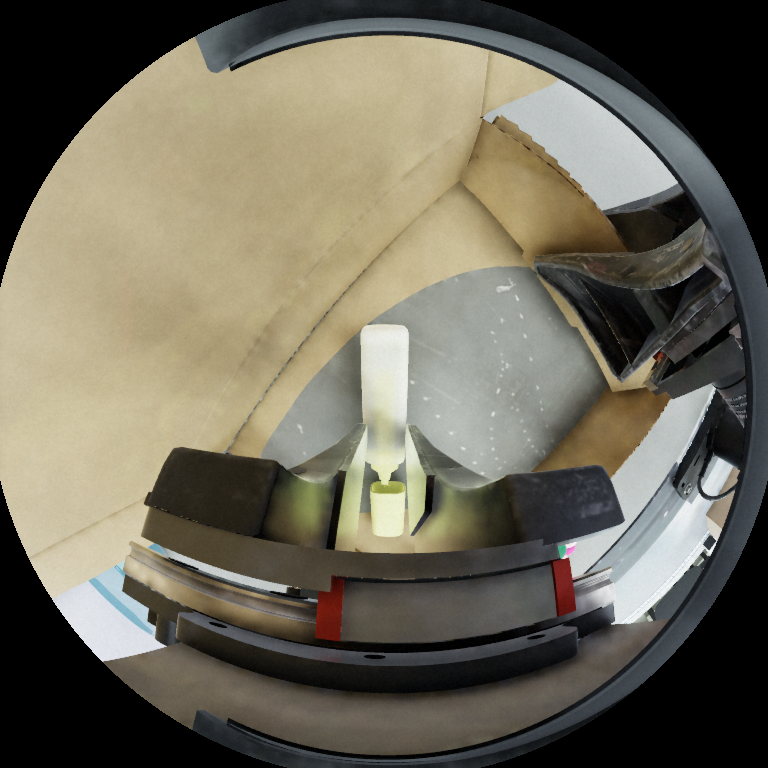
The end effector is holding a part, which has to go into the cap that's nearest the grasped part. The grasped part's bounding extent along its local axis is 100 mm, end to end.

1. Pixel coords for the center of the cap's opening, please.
(387,487)

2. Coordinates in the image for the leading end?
(384,483)

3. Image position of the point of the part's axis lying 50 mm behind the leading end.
(384,417)

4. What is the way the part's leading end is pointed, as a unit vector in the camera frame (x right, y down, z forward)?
[0.00, 0.92, 0.40]

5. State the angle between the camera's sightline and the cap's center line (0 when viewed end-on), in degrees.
55 deg

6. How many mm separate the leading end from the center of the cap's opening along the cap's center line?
7.1 mm

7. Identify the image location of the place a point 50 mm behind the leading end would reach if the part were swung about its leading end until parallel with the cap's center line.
(384,411)

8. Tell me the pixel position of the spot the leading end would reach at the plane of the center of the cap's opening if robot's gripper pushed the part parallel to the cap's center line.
(384,492)

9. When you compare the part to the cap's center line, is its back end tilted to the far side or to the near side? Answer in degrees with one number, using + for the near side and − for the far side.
10

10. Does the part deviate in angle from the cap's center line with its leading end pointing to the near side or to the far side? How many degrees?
far side, 10 deg

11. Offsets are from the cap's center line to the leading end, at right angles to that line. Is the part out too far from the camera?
No
